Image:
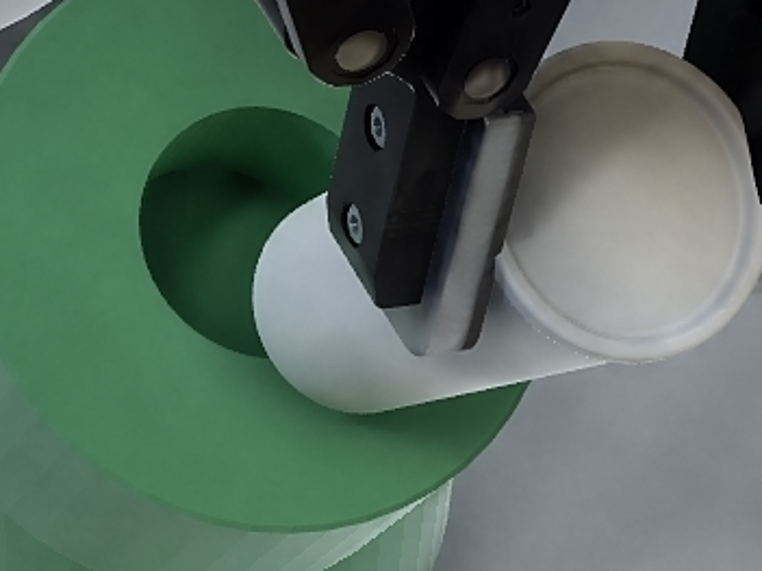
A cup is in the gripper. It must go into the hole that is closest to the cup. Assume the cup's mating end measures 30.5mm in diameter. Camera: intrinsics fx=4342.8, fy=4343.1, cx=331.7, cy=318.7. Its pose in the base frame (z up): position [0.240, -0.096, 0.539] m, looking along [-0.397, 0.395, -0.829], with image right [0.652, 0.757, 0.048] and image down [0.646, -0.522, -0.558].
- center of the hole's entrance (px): [266, 231]
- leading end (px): [354, 303]
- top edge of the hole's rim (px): [267, 107]
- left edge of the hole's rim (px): [138, 219]
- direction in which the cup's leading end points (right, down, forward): [-0.39, 0.15, 0.91]
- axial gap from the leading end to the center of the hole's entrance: 3.4 mm

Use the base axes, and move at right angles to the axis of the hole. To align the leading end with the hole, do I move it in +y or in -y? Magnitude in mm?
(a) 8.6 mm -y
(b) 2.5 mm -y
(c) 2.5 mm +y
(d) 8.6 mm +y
b

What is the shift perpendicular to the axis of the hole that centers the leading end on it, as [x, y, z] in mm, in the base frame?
[-13.2, -2.5, 5.4]

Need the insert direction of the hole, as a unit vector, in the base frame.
[-0.38, 0.00, -0.93]

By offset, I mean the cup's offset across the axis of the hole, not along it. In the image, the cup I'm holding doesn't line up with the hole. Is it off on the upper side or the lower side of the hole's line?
lower

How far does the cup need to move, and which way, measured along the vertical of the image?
9.7 mm toward the top

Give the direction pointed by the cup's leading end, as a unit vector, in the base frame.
[-0.52, -0.01, -0.85]

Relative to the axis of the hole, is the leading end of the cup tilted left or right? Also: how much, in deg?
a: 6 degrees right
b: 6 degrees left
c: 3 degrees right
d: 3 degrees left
b

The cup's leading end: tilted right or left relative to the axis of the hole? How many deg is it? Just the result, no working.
6 degrees left

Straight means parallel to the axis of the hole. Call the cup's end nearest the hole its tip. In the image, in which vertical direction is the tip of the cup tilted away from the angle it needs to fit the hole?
Up

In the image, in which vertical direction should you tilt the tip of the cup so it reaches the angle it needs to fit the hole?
Down
